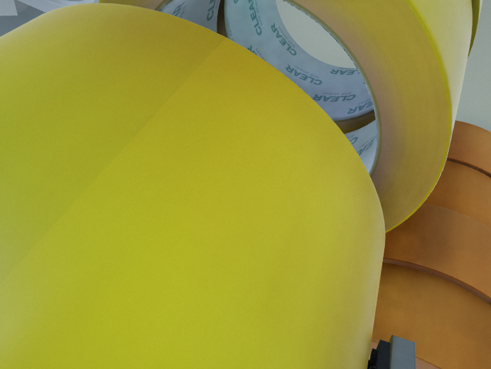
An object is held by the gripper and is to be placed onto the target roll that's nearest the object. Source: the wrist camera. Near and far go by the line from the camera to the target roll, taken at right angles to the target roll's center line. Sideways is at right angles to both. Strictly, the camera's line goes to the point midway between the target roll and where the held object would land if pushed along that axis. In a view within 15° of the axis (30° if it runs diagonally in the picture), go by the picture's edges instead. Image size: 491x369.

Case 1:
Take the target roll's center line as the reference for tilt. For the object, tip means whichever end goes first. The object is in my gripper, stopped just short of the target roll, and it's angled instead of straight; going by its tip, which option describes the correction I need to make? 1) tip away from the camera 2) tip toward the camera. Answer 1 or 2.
2
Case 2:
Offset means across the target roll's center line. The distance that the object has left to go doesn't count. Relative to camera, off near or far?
Far
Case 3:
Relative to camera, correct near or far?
Near
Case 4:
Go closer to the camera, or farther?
Closer.
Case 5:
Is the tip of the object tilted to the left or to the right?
The tip is tilted to the left.
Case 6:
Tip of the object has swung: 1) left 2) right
1
